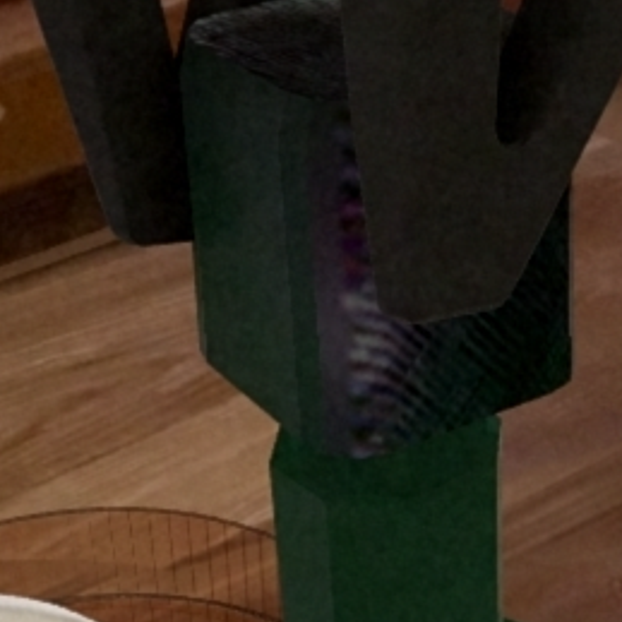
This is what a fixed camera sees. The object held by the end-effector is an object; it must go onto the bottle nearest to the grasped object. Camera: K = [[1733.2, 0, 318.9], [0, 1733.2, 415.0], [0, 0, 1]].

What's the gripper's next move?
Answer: It's lined up and straight, so slide it straight on.
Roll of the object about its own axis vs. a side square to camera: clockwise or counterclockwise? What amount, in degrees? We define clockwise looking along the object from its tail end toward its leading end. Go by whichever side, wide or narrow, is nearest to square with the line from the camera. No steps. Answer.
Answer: Counterclockwise, 31.4°
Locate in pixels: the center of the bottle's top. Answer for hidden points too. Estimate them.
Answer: (386, 440)
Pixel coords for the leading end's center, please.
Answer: (383, 357)
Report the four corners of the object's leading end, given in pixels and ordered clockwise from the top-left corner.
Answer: (179, 340), (421, 264), (600, 375), (336, 472)
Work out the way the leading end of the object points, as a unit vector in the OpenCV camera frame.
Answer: [0.06, 0.86, 0.51]
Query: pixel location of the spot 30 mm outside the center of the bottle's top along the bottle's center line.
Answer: (372, 159)
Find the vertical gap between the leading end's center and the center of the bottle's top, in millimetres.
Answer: 9.4 mm
